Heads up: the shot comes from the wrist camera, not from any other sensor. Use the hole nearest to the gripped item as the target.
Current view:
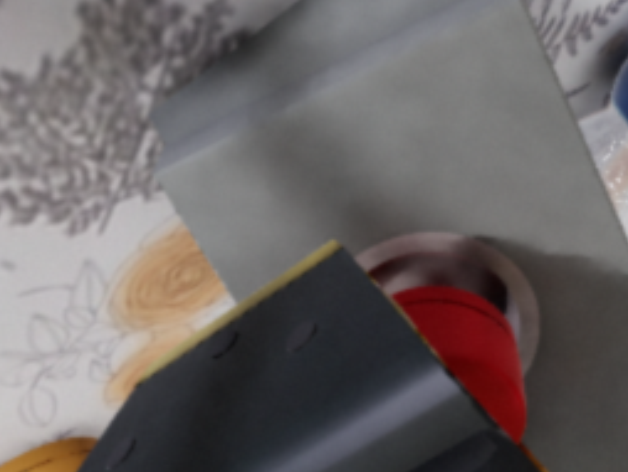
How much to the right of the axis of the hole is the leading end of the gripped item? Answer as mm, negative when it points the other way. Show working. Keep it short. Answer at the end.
Leading end at (434, 350), hole at (426, 335)
Gap along the axis ≈ 2.8 mm
Pushed straight in, it lands at (431, 341)
Its miss has a component of 4.2 px to the right
Scale that way ≈ 5.43 px/mm
Offset = 4.2 / 5.43 = 0.8 mm
Answer: 0.8
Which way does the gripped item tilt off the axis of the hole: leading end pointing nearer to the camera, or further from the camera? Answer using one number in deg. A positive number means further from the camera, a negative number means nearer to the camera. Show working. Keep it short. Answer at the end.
Leading end at (434, 350)
10 mm back along its center line: (435, 391)
If it were straight, that would be at (442, 385)
The difference has a component of 5.0 px further from the camera
At about 4.89 px/mm, that's 5.0 / 4.89 = 1.0 mm
Its back end leans asin(1.0 / 10) = 6° that way, so its leading end points nearer to the camera
Answer: -6
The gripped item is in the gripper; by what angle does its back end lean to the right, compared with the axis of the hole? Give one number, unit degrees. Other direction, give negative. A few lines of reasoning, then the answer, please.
Leading end at (434, 350)
10 mm back along its center line: (435, 391)
If it were straight, that would be at (442, 385)
The difference has a component of 8.6 px to the left
At about 5.89 px/mm, that's 8.6 / 5.89 = 1.5 mm
Its back end leans asin(1.5 / 10) = 9° that way, so its leading end points to the right
Answer: -9
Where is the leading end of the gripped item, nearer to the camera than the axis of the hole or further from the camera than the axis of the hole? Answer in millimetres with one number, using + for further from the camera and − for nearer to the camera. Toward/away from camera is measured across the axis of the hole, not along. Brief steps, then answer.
Leading end at (434, 350), hole at (426, 335)
Gap along the axis ≈ 2.8 mm
Pushed straight in, it lands at (431, 341)
Its miss has a component of 6.3 px further from the camera
Scale that way ≈ 4.62 px/mm
Offset = 6.3 / 4.62 = 1.4 mm
Answer: 1.4
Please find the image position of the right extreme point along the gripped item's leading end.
(516, 339)
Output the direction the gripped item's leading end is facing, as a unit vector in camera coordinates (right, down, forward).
[0.05, -0.44, 0.90]
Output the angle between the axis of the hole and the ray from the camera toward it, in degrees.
35°
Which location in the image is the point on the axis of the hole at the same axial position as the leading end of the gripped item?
(428, 344)
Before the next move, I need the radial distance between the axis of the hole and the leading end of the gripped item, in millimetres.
1.6 mm
